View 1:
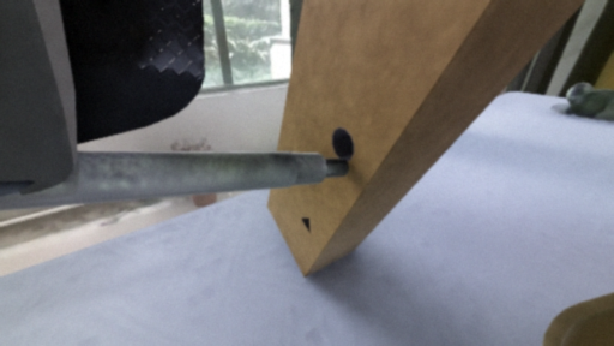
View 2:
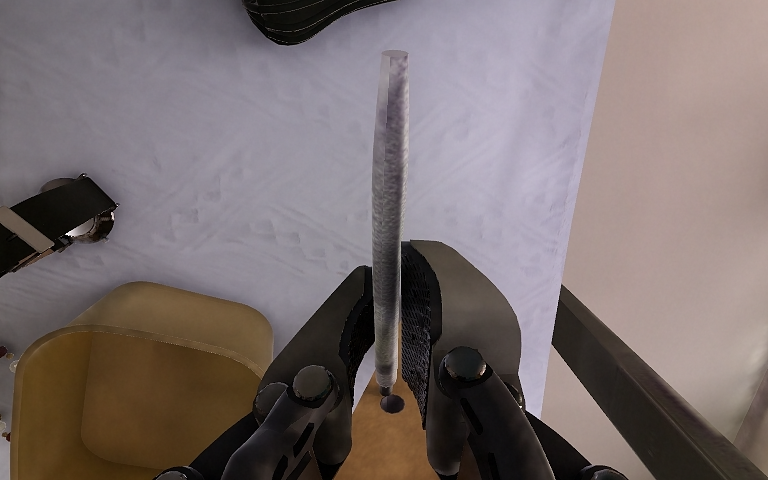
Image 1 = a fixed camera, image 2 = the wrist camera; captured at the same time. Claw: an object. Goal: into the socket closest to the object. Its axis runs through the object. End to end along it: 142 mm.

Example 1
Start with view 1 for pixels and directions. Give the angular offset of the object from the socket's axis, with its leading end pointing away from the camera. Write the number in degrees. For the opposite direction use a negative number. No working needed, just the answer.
11
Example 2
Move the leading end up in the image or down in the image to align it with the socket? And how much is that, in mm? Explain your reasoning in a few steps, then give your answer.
Leading end at (342, 167), socket at (342, 144)
Gap along the axis ≈ 1.5 mm
Pushed straight in, it lands at (345, 166)
Its miss has a component of 21.5 px down in the image
Scale that way ≈ 3.14 px/mm
Offset = 21.5 / 3.14 = 6.8 mm
Answer: 6.8 mm up
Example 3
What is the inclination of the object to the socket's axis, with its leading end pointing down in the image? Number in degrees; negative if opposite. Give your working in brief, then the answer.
Leading end at (342, 167)
50 mm back along its center line: (166, 172)
If it were straight, that would be at (173, 226)
The difference has a component of 51.7 px up in the image
At about 4.58 px/mm, that's 51.7 / 4.58 = 11.3 mm
Its back end leans asin(11.3 / 50) = 13° that way, so its leading end points down in the image
Answer: 13
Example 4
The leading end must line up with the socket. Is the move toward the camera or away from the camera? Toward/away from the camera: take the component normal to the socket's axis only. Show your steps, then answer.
View 1: leading end at (342, 167), socket at (342, 144)
View 2: leading end at (385, 390), socket at (392, 403)
Let g be the gap along the axis, d the offset away from view 1's camera, and s the offset downward in view 1
s ≈ 6.9 mm
In view 1 it looks 2.0 mm out along the axis: 0.81 g + 0.59 d - 0.03 s = 2.0
In view 2 it looks -3.2 mm across the axis (right is positive): 0.75 d - 0.66 s = -3.2
Solving: g = 1.4 mm, d = 1.8 mm
Answer: toward
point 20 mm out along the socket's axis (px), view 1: (286, 161)
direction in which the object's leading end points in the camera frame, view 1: [0.80, -0.03, 0.60]
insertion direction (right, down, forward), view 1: [0.85, -0.28, 0.45]
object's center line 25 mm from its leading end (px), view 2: (386, 358)
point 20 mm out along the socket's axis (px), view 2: (393, 368)
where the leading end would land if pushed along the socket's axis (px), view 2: (385, 392)
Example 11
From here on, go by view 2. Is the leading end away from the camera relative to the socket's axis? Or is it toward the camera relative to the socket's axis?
away
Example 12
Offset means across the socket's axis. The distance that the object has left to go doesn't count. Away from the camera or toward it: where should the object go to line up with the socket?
Toward it
